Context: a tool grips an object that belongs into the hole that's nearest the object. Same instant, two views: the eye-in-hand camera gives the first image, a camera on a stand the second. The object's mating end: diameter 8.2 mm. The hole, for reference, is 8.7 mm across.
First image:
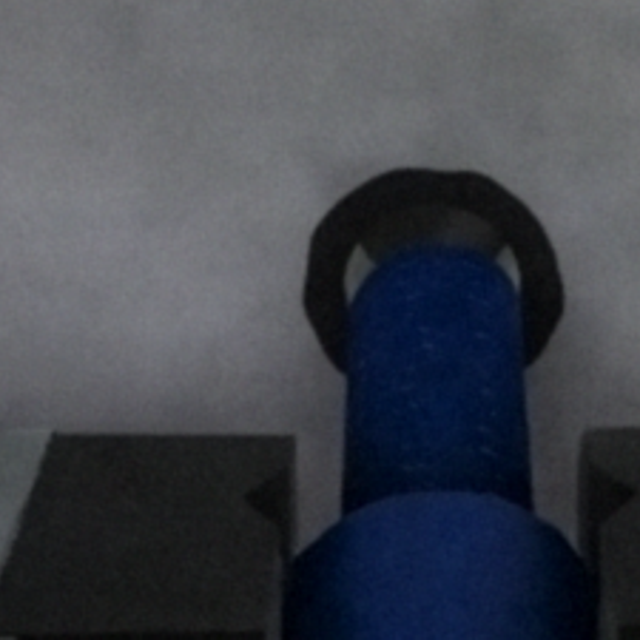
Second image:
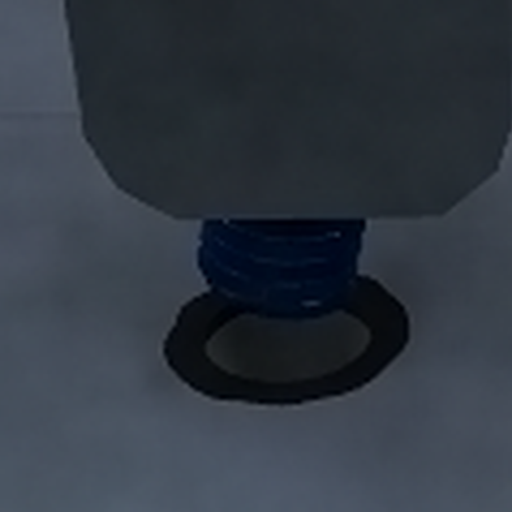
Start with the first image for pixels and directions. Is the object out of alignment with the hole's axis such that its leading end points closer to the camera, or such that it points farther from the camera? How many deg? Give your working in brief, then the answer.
If it were straight, the object would be seen about 25° from end-on
It's seen about 36° from end-on
Its back end leans 36 - 25 = 11° farther from the camera, so its leading end points closer to the camera
Answer: Closer, 11 deg

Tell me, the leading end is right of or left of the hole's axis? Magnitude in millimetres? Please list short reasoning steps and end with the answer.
Leading end at (435, 307), hole at (432, 287)
Gap along the axis ≈ 3.3 mm
Pushed straight in, it lands at (435, 278)
Its miss has a component of 3.1 px right
Scale that way ≈ 19.99 px/mm
Offset = 3.1 / 19.99 = 0.2 mm
Answer: Right, 0.2 mm

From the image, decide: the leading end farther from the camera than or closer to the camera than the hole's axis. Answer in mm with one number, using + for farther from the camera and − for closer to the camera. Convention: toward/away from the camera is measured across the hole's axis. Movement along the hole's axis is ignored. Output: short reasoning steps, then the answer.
The first image: leading end at (435, 307), hole at (432, 287)
The second image: leading end at (274, 276), hole at (287, 334)
Let g be the gap along the axis, d the offset away from the first image's camera, and s the offset to the right in the first image
s ≈ 0.2 mm
In the first image it looks 0.9 mm out along the axis: 0.41 g + 0.91 d = 0.9
In the second image it looks 2.9 mm out along the axis: 0.84 g - 0.12 d + 0.52 s = 2.9
Solving: g = 3.3 mm, d = -0.5 mm
Answer: -0.5
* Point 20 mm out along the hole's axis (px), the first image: (428, 497)
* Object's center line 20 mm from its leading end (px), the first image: (439, 616)
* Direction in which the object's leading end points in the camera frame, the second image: [-0.09, 0.71, 0.70]
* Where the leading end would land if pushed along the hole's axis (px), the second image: (278, 332)
